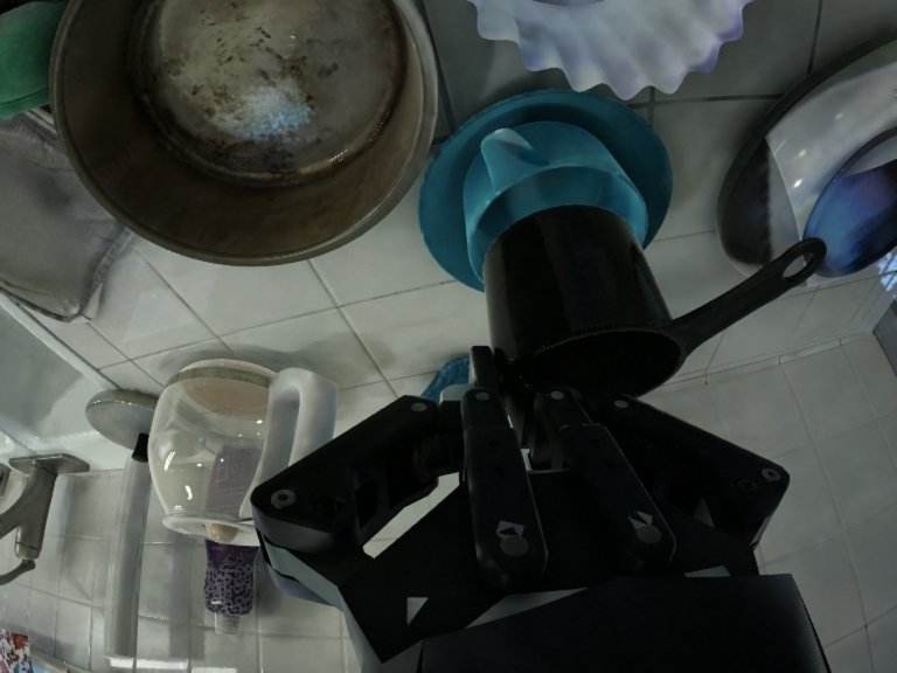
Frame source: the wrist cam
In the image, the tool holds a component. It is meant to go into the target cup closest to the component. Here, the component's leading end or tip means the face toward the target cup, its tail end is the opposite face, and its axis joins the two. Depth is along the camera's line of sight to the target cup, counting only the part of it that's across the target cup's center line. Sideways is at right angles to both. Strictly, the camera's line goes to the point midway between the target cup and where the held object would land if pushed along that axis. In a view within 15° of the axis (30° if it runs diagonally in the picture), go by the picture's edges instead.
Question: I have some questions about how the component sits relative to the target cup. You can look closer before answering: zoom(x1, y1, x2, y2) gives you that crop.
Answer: zoom(360, 30, 770, 440)
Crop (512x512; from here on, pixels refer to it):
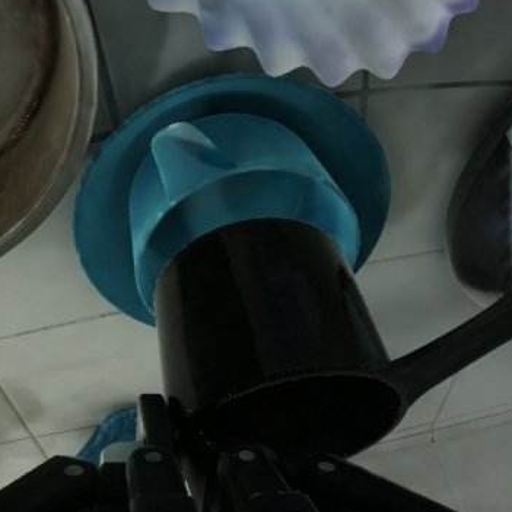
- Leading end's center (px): (249, 283)
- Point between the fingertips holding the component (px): (169, 424)
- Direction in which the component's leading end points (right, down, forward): [-0.08, -0.86, 0.51]
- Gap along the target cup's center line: 21.8 mm
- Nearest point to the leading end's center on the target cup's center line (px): (266, 304)
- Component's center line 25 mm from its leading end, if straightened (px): (267, 336)
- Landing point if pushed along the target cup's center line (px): (235, 243)

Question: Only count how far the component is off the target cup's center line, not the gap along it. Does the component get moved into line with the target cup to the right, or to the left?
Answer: right

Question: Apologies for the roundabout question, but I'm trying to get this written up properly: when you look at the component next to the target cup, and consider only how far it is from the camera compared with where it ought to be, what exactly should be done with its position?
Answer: Move it farther from the camera

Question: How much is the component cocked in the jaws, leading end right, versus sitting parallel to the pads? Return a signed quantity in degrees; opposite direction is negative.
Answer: -3.4

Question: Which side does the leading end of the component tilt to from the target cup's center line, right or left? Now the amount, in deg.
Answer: 2.7° right

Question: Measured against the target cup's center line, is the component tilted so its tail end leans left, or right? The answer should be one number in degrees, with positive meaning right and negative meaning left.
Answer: -2.7

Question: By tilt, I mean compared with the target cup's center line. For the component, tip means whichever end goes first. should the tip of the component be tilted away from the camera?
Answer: yes

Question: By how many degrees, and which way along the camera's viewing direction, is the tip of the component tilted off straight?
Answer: 4.7° toward the camera
